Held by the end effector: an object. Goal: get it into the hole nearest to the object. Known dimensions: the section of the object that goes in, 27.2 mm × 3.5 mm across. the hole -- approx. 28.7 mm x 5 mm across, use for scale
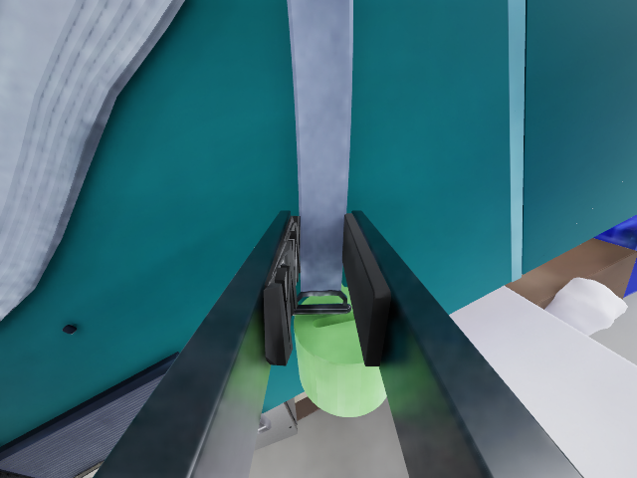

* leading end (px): (320, 313)
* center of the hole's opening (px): (344, 317)
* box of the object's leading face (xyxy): [289, 310, 351, 316]
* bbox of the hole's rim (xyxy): [313, 308, 375, 327]
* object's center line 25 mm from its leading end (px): (317, 263)
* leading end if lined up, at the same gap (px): (344, 312)
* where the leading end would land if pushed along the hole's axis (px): (320, 318)
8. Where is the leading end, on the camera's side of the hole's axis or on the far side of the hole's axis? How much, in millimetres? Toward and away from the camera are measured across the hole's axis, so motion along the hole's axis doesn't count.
0.7 mm to the camera's side
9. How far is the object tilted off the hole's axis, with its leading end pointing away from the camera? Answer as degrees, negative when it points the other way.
-0.7
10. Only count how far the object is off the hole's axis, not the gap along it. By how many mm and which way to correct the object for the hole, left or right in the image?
10.7 mm right
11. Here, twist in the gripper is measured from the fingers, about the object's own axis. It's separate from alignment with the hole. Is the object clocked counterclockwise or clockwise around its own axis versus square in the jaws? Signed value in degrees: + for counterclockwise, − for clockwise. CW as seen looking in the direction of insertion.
-0.7
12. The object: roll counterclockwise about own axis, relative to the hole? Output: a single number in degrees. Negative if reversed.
-13.3
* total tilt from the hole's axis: 0.7°
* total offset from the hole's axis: 10.7 mm
